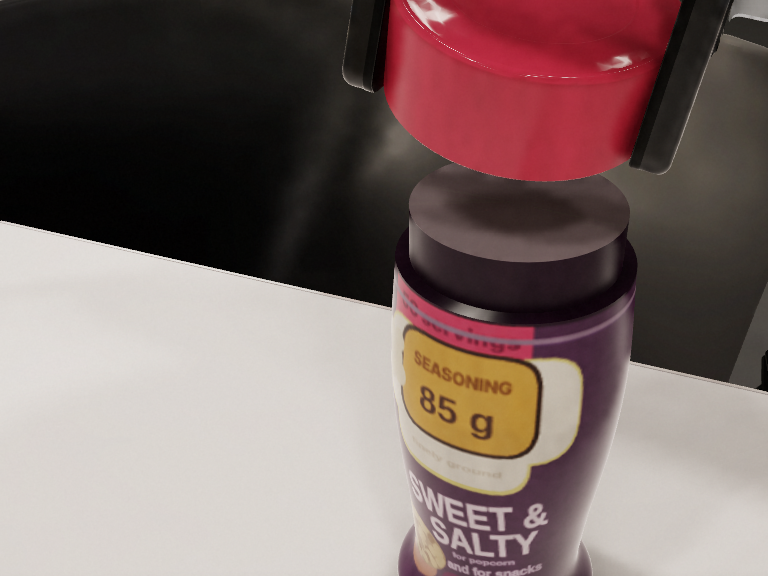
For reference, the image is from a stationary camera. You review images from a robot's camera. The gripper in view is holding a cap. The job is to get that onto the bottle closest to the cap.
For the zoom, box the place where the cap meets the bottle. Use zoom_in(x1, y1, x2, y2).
zoom_in(300, 0, 750, 450)
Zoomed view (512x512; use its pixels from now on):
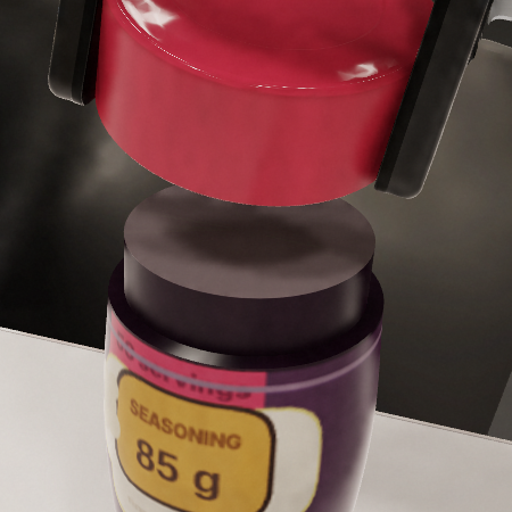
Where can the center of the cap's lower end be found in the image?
(249, 105)
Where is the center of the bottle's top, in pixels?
(248, 231)
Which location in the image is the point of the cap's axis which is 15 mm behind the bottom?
(266, 23)
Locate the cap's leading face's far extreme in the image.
(258, 24)
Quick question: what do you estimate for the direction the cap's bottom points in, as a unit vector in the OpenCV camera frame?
[-0.07, 0.68, 0.73]
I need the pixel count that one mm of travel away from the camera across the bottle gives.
2.9
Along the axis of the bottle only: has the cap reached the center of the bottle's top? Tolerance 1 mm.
no
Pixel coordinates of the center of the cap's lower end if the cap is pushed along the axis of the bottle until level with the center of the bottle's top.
(241, 222)
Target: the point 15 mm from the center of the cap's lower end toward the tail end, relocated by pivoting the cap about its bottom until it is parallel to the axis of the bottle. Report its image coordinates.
(254, 13)
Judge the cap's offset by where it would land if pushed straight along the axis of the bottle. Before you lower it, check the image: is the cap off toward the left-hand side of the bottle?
Yes
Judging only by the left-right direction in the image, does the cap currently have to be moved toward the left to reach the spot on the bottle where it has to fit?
No
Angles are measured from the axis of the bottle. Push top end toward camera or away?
away
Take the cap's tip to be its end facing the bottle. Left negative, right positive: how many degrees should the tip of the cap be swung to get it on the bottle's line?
7.0°
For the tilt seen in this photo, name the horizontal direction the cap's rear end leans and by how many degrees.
Right, 7.0°
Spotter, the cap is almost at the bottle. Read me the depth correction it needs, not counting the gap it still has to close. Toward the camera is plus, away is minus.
+2.9 mm
